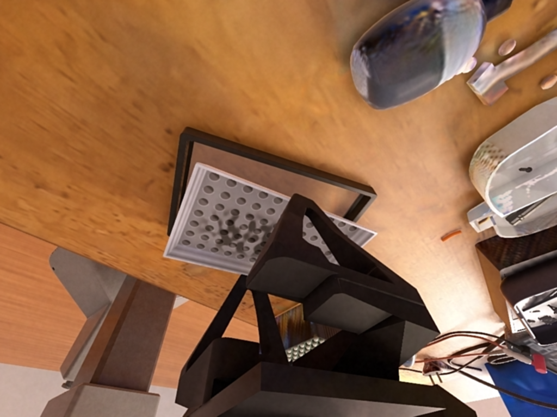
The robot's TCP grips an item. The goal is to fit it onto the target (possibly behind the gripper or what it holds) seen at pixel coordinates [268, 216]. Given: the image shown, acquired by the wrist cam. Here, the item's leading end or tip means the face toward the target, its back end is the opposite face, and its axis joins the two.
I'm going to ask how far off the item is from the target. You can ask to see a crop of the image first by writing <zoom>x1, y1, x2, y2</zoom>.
<zoom>80, 20, 410, 350</zoom>
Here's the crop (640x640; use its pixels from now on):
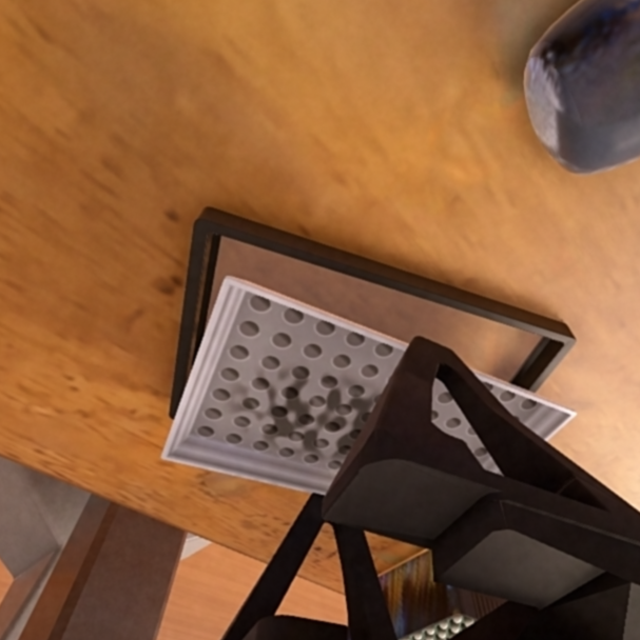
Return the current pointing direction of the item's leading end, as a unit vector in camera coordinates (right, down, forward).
[-0.08, -0.65, 0.76]
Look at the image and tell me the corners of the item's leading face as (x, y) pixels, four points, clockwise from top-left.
(242, 276), (551, 397), (446, 499), (182, 432)
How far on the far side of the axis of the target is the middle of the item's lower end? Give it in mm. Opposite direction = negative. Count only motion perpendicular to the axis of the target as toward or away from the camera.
6.5
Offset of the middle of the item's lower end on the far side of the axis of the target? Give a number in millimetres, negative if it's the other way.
6.5
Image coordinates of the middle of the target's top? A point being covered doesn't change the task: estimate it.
(365, 381)
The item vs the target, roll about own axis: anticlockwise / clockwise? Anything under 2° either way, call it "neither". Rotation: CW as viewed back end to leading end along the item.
clockwise
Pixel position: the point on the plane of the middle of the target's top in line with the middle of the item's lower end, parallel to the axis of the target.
(367, 392)
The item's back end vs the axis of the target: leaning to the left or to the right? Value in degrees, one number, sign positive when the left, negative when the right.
-1
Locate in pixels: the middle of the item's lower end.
(368, 414)
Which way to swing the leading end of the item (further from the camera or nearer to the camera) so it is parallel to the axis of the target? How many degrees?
0°
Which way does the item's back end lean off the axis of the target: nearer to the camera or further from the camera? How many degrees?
0°
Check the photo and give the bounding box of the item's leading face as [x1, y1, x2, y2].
[182, 276, 551, 499]
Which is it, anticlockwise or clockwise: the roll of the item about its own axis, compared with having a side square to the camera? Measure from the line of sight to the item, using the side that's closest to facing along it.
clockwise
